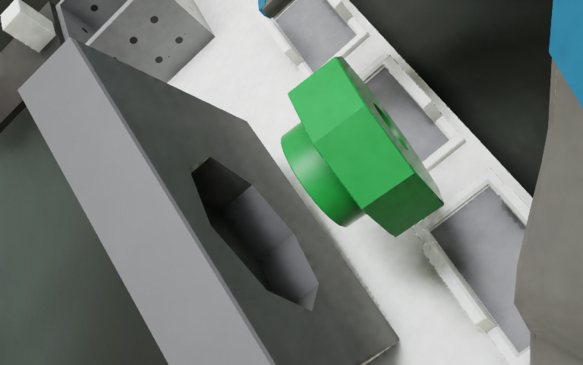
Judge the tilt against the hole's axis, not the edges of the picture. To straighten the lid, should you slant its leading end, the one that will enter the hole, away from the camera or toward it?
toward
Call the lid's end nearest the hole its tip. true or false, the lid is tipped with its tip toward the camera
false
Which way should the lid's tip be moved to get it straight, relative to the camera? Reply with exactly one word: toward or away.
toward
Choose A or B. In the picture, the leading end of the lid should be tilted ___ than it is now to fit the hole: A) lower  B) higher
A
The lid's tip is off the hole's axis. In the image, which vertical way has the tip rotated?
Up
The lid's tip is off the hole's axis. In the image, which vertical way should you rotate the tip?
Down
